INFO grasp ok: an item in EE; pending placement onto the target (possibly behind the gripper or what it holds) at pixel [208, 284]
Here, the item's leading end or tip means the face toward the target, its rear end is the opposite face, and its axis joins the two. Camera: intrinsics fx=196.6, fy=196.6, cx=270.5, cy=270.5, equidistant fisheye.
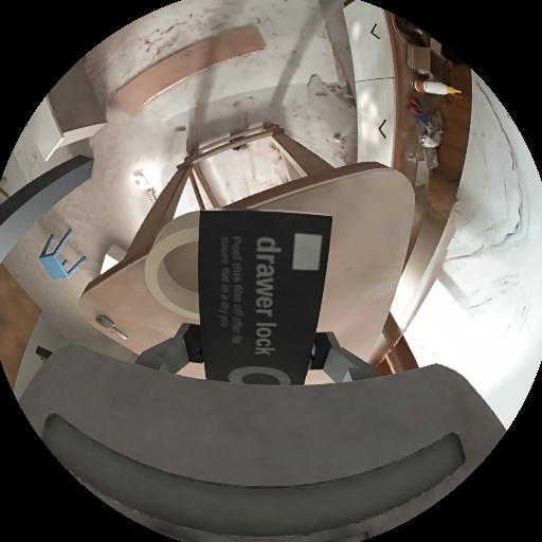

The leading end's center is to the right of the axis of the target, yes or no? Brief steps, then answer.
Leading end at (254, 332), target at (208, 284)
Gap along the axis ≈ 34.9 mm
Pushed straight on, it lands at (248, 290)
Its miss has a component of 39.5 px to the right
Scale that way ≈ 1.4 px/mm
Offset = 39.5 / 1.4 = 28.2 mm
So: yes
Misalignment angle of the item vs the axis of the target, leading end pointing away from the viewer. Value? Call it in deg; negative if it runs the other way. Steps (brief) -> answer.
If it were straight, the item would be seen about 62° from end-on
It's seen about 39° from end-on
Its rear end leans 62 - 39 = 23° toward the viewer, so its leading end points away from the viewer
So: 23
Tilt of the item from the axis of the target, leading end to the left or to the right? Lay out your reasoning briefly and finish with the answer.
Leading end at (254, 332)
10 mm back along its center line: (253, 343)
If it were straight, that would be at (256, 347)
The difference has a component of 3.1 px to the left
At about 1.69 px/mm, that's 3.1 / 1.69 = 1.8 mm
Its rear end leans asin(1.8 / 10) = 10° that way, so its leading end points to the right
So: right
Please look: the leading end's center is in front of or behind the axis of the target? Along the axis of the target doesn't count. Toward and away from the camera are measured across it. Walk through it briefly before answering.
Leading end at (254, 332), target at (208, 284)
Gap along the axis ≈ 34.9 mm
Pushed straight on, it lands at (248, 290)
Its miss has a component of 7.5 px away from the viewer
Scale that way ≈ 0.94 px/mm
Offset = 7.5 / 0.94 = 8.0 mm
So: behind
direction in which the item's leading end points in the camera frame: [-0.03, -0.35, 0.94]
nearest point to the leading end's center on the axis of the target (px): (207, 329)
